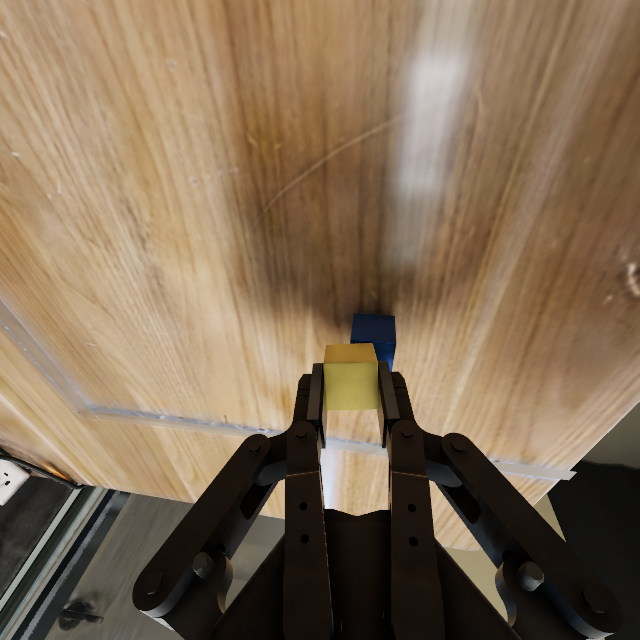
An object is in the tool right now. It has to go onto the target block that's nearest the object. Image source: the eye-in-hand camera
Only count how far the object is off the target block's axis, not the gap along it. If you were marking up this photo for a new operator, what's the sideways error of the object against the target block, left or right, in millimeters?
Left, 11.9 mm
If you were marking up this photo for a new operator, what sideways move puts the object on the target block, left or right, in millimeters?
Right, 11.9 mm
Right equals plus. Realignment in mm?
11.9 mm
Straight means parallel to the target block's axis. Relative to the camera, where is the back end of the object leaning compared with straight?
Toward the camera
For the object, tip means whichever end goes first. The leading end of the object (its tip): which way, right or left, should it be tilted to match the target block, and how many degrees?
Right, 5°
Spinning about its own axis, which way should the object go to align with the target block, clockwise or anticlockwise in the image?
It should go clockwise.
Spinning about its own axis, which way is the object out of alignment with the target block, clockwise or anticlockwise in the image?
It's out anticlockwise.
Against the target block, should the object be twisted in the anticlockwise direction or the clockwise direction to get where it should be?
clockwise
